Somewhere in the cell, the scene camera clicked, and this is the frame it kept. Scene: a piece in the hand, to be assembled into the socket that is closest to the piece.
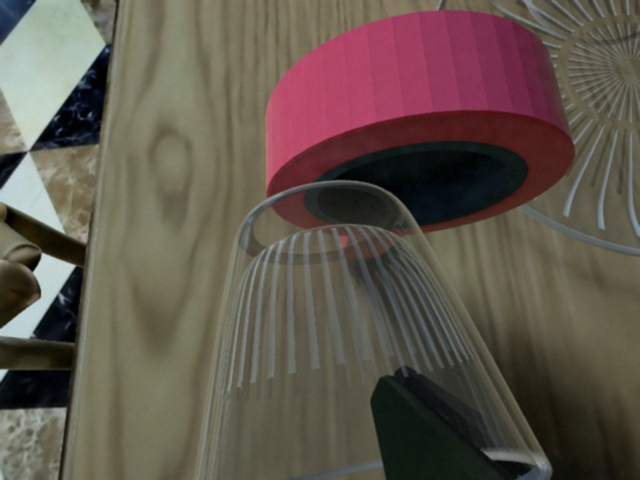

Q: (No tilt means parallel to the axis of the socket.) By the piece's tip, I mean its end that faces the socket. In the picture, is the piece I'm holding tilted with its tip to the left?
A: Yes
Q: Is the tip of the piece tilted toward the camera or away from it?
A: away
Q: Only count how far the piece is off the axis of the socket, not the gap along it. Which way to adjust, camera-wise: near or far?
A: Far.
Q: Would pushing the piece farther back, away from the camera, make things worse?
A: No
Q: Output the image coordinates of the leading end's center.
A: [321, 225]
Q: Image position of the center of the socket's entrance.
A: [409, 196]
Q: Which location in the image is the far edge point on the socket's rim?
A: [404, 225]
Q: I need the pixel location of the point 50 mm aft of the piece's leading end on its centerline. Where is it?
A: [347, 377]
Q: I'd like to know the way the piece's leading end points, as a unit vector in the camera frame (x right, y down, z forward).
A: [-0.15, -0.89, 0.42]
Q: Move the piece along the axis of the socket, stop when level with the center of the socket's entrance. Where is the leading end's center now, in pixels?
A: [319, 197]
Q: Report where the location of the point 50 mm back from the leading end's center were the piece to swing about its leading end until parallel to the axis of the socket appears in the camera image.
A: [329, 379]
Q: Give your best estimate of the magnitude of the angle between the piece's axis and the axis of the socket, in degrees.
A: 11°
